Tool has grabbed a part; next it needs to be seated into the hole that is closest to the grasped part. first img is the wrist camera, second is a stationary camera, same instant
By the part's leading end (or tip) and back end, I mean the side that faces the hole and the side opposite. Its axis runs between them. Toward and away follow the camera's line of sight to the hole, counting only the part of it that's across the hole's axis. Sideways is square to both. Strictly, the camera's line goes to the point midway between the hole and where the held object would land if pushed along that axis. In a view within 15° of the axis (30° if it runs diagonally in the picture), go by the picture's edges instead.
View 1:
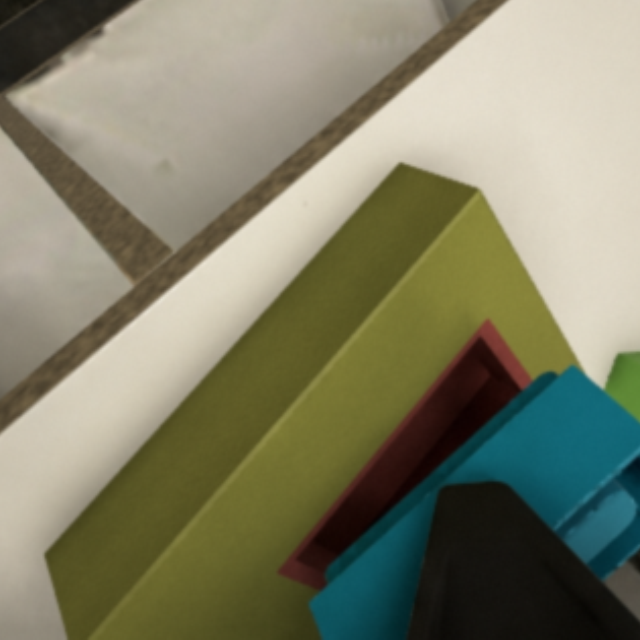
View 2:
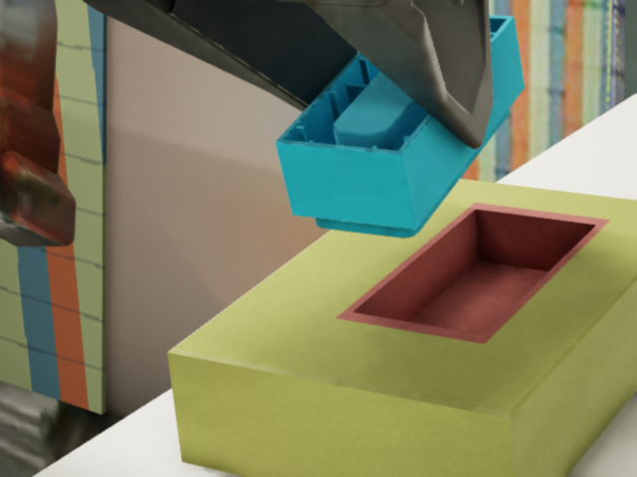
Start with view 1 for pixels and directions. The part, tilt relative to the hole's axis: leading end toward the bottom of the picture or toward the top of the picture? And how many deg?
12° up

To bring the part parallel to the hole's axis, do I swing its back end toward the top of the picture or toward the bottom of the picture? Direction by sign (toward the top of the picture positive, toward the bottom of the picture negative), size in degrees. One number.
+12

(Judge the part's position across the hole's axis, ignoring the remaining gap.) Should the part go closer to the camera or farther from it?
Farther

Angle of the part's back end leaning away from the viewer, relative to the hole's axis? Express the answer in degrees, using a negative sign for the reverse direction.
0

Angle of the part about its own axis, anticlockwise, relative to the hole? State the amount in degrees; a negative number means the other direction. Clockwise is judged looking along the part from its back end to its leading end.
+1

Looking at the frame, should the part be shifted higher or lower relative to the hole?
Lower
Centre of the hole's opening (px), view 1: (424, 470)
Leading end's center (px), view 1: (464, 493)
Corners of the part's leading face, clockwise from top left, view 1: (316, 574), (549, 364), (590, 423), (390, 605)
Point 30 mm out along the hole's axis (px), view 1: (512, 549)
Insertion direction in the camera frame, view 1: [-0.61, -0.37, 0.70]
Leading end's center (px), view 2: (416, 166)
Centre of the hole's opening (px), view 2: (479, 266)
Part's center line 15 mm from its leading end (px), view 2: (405, 111)
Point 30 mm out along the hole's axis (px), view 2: (472, 147)
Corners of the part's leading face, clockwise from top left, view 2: (417, 101), (514, 109), (414, 240), (311, 228)
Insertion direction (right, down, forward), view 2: [0.09, 0.92, 0.39]
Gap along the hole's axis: 22.6 mm
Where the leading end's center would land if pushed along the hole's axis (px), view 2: (422, 254)
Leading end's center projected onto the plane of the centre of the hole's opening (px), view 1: (397, 435)

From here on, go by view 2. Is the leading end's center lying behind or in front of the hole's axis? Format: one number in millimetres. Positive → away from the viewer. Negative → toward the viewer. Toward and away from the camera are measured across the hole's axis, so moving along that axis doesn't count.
+9.6

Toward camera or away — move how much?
9.6 mm toward the camera.
